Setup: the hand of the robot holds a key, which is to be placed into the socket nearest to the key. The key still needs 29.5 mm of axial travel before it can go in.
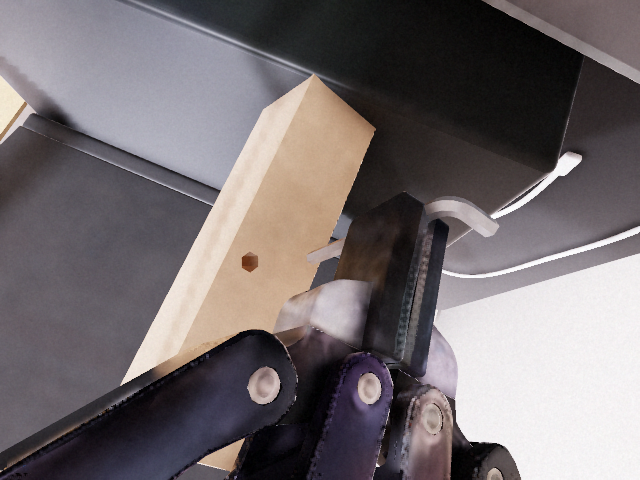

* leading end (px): [311, 258]
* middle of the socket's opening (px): [250, 262]
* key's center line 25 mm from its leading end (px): [356, 240]
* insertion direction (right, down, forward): [-0.55, 0.04, 0.84]
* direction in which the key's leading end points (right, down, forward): [-0.52, 0.23, 0.82]
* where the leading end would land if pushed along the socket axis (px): [271, 258]
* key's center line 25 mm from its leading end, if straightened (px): [359, 257]
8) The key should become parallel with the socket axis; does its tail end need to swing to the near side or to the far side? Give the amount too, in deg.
far side, 1 degree
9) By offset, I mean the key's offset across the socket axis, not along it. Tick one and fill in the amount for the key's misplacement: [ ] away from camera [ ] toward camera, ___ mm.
Away from camera, 8.8 mm
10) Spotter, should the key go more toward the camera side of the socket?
Yes
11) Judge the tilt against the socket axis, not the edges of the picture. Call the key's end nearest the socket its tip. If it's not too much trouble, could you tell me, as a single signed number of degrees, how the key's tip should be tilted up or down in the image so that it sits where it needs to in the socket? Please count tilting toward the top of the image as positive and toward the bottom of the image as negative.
+11°
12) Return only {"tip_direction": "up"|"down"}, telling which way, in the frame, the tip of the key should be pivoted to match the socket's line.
{"tip_direction": "up"}
